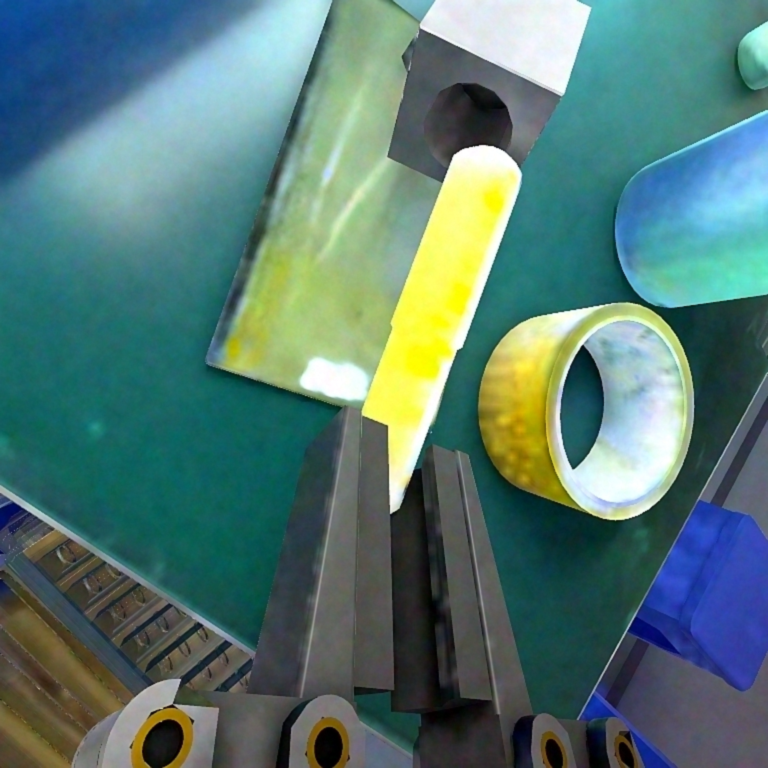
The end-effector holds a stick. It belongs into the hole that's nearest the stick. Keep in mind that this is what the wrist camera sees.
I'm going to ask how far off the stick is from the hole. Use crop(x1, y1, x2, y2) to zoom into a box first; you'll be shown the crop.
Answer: crop(320, 50, 720, 450)
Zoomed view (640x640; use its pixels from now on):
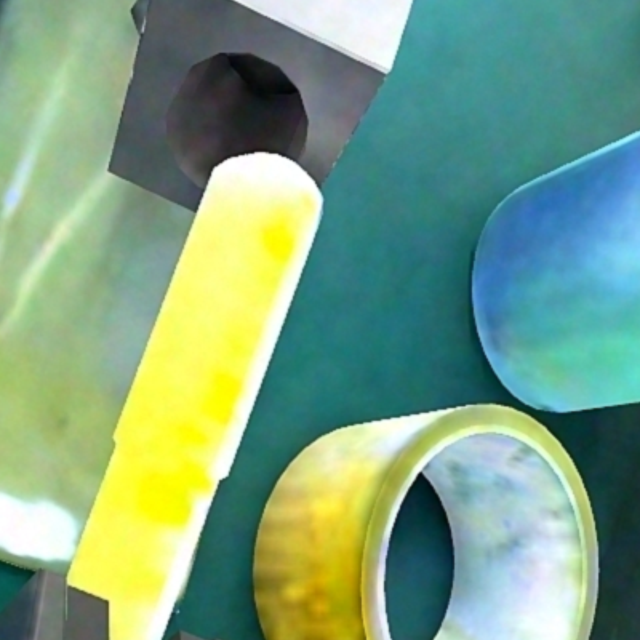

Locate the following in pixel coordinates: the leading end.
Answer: (270, 181)

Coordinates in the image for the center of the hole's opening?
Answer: (234, 132)

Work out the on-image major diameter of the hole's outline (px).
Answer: 149

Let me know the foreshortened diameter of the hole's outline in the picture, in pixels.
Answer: 140

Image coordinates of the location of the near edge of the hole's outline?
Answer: (263, 57)

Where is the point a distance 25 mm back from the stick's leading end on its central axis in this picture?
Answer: (223, 309)

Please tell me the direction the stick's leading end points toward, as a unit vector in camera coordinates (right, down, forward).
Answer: [0.35, -0.94, 0.06]

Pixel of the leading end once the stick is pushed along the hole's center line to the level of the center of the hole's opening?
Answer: (282, 151)

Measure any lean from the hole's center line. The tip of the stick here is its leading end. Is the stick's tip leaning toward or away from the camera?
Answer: It's leaning toward the camera.
